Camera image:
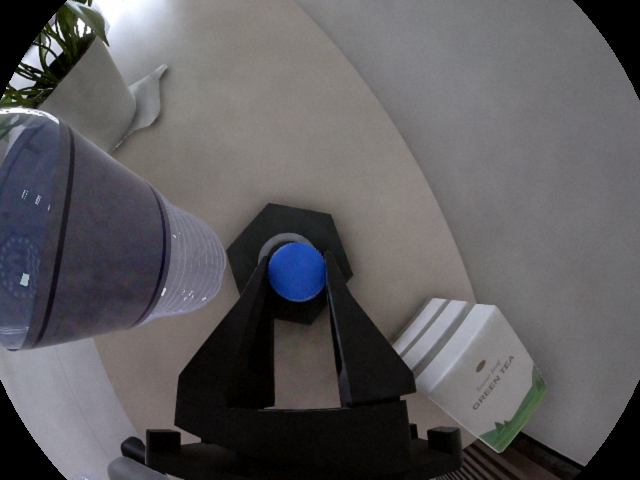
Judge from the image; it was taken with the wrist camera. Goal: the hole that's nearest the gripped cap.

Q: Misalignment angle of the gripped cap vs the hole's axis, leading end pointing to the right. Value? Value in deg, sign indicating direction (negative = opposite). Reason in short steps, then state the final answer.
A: Leading end at (298, 274)
10 mm back along its center line: (296, 270)
If it were straight, that would be at (298, 273)
The difference has a component of 1.4 px to the left
At about 2.03 px/mm, that's 1.4 / 2.03 = 0.7 mm
Its rear end leans asin(0.7 / 10) = 4° that way, so its leading end points to the right
Answer: 4
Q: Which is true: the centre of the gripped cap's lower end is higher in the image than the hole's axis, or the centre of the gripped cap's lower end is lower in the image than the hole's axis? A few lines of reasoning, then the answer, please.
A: Leading end at (298, 274), hole at (288, 262)
Gap along the axis ≈ 18.1 mm
Pushed straight in, it lands at (299, 274)
Its miss has a component of 11.6 px toward the bottom of the picture
Scale that way ≈ 1.64 px/mm
Offset = 11.6 / 1.64 = 7.1 mm
Answer: lower
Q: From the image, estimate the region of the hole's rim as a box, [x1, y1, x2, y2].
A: [263, 238, 312, 287]
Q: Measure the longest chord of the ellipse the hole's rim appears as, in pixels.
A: 49
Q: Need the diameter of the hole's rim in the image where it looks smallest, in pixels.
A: 49
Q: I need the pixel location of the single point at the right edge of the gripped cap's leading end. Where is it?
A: (326, 273)
